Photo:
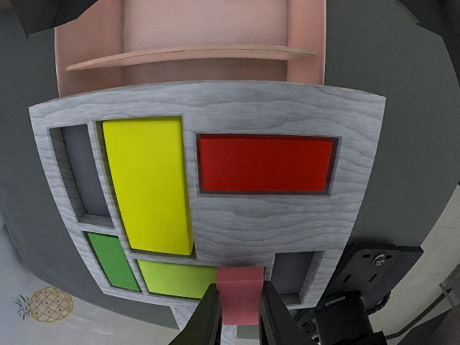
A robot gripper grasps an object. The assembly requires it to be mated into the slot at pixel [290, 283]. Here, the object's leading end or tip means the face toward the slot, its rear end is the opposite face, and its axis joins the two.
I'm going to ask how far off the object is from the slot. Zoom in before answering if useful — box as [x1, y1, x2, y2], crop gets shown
[100, 95, 350, 345]
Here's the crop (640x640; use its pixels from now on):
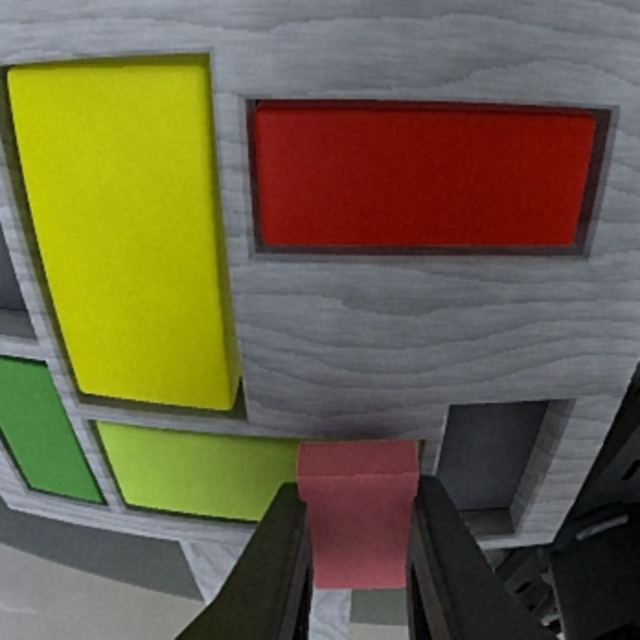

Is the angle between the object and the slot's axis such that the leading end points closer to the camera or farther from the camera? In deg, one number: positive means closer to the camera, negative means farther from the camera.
0

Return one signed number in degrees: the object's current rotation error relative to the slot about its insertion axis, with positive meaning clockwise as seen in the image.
-3

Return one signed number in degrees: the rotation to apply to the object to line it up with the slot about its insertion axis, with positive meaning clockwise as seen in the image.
3

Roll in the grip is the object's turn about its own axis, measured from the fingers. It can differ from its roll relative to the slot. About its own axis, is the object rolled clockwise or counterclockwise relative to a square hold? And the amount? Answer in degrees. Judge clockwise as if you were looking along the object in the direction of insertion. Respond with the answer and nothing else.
Counterclockwise, 1 deg

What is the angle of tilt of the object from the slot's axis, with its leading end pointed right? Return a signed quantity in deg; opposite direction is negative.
-1

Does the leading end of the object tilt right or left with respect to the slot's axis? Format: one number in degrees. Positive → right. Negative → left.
-1
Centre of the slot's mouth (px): [488, 483]
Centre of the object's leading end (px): [359, 509]
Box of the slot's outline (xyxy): [418, 399, 574, 543]
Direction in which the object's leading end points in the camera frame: [0.02, -0.44, 0.90]
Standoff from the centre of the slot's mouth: 3.2 mm
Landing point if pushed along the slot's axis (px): [359, 495]
